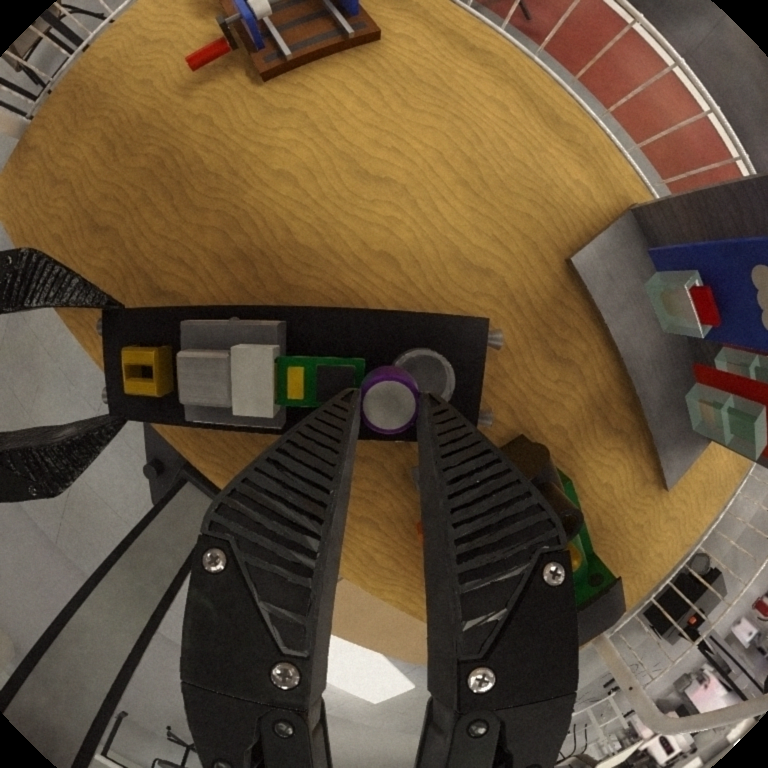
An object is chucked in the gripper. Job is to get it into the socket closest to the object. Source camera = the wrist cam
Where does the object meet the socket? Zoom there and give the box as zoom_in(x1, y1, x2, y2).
zoom_in(240, 250, 470, 480)
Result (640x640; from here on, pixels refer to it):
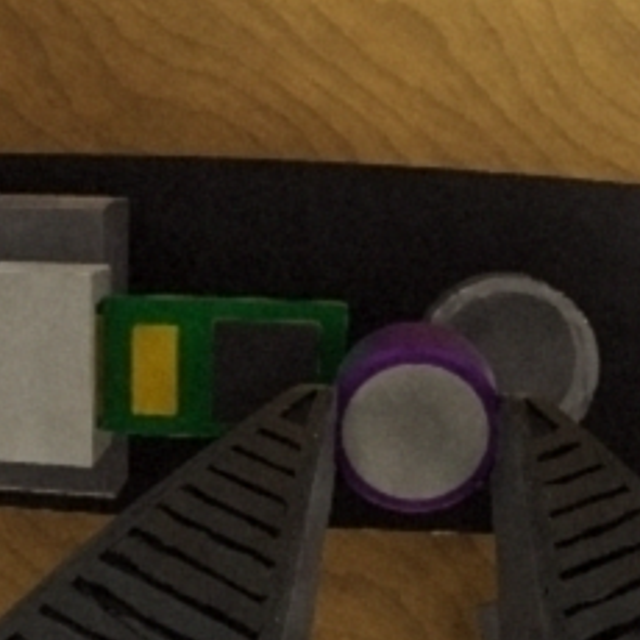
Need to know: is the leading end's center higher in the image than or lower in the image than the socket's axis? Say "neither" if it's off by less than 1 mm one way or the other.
neither
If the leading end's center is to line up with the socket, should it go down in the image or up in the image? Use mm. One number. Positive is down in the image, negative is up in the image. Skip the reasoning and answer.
-0.6
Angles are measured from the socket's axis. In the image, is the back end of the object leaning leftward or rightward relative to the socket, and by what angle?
Leftward, 3°
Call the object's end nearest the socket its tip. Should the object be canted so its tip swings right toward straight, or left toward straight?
Left
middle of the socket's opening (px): [508, 370]
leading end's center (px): [414, 399]
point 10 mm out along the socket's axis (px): [522, 390]
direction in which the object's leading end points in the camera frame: [0.01, -0.31, 0.95]
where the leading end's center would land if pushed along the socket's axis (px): [408, 376]
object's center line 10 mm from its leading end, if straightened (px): [421, 424]
